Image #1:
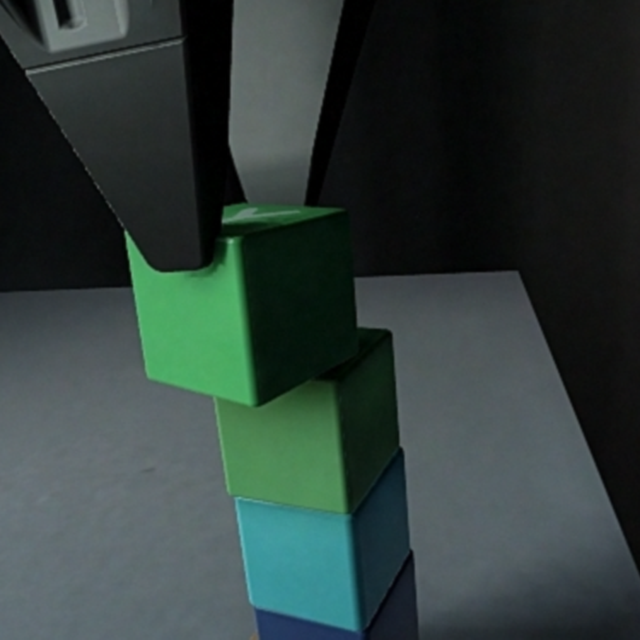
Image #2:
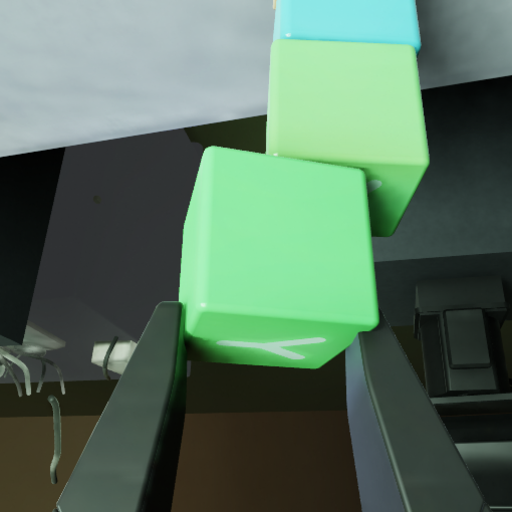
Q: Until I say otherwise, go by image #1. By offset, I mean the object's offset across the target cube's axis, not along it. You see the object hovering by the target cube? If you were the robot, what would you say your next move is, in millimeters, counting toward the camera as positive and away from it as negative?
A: -10.6 mm
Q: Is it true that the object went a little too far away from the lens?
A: No
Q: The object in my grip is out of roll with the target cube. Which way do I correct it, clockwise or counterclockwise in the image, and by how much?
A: Counterclockwise, by 13°.
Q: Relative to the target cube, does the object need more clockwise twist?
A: No.
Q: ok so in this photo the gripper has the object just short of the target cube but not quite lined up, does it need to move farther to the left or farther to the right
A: farther to the right
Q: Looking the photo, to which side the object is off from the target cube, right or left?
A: Left
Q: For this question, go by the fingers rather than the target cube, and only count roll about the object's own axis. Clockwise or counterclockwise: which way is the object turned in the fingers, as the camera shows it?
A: clockwise
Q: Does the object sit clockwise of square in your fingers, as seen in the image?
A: Yes
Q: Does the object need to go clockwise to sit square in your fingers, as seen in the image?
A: No
